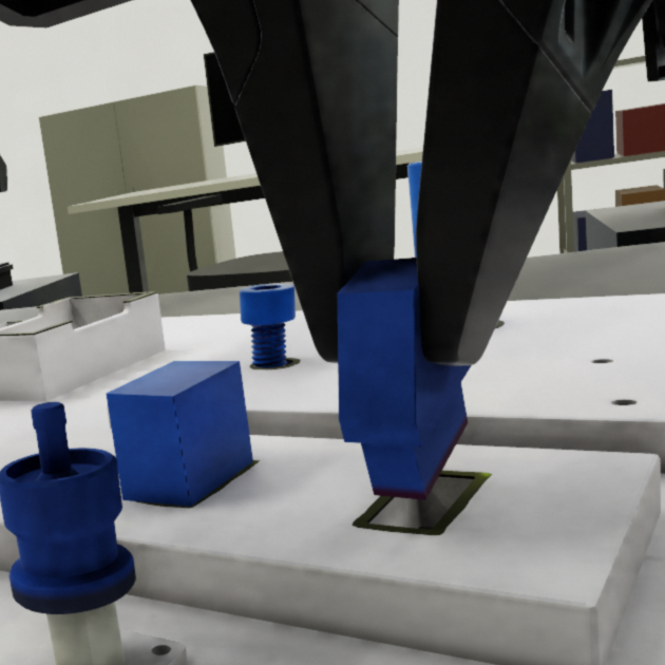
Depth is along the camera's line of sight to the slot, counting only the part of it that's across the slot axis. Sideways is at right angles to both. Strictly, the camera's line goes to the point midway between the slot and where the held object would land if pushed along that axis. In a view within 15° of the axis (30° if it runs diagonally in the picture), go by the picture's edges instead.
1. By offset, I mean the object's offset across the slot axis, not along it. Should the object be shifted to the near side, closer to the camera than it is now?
No

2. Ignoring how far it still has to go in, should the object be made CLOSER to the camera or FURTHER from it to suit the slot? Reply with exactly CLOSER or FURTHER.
FURTHER

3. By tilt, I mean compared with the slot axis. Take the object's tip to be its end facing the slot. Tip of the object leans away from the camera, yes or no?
Yes

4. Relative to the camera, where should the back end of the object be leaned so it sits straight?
Away from the camera

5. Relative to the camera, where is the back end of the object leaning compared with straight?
Toward the camera

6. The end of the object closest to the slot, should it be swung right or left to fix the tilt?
It should be swung left.
